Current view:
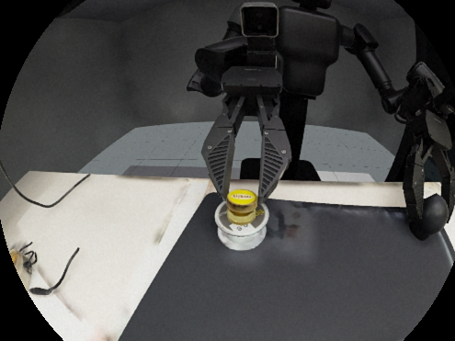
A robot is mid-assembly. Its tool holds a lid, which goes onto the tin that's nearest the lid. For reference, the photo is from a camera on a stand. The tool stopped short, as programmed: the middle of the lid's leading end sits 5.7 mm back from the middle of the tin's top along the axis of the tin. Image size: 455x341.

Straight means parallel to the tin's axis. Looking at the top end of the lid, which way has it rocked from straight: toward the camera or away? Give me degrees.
Away from the camera, 10.1°
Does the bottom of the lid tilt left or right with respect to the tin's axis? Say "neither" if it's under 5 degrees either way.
neither
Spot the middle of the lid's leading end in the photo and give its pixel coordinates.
(241, 203)
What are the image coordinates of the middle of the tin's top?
(241, 207)
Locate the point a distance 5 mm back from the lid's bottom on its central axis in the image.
(242, 199)
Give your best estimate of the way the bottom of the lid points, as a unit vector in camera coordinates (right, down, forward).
[0.00, 0.90, 0.43]
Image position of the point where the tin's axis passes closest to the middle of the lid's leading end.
(241, 203)
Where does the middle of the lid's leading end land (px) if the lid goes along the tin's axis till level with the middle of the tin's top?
(241, 207)
